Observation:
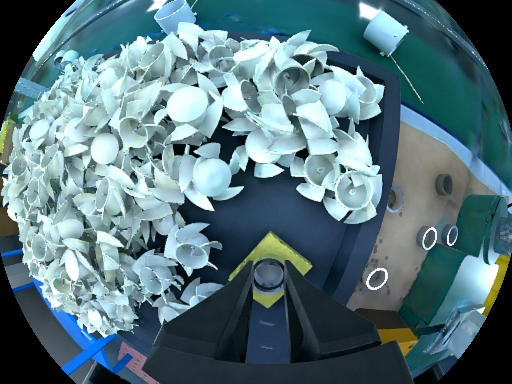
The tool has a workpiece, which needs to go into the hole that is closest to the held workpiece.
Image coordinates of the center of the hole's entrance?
(268, 279)
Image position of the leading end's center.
(269, 268)
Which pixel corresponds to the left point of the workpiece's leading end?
(252, 266)
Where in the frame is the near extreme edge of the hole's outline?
(270, 264)
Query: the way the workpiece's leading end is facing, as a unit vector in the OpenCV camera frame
[0.10, 0.05, 0.99]
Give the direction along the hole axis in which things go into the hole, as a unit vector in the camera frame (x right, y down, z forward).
[0.12, -0.01, 0.99]
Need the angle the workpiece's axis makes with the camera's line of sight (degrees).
21°
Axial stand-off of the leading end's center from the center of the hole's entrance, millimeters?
6.1 mm
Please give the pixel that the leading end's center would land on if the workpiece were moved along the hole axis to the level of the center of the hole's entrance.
(269, 265)
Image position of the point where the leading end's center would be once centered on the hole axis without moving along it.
(267, 282)
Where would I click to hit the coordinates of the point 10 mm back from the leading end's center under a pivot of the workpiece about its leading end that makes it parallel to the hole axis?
(268, 274)
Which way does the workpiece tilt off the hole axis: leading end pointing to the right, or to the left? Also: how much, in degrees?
Left, 1°
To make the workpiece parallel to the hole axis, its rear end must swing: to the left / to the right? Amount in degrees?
Left, 1°
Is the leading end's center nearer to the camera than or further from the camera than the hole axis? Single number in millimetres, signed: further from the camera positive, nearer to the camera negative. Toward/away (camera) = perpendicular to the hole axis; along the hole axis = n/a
-11.9
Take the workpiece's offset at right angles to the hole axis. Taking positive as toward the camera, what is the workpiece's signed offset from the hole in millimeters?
+11.9 mm
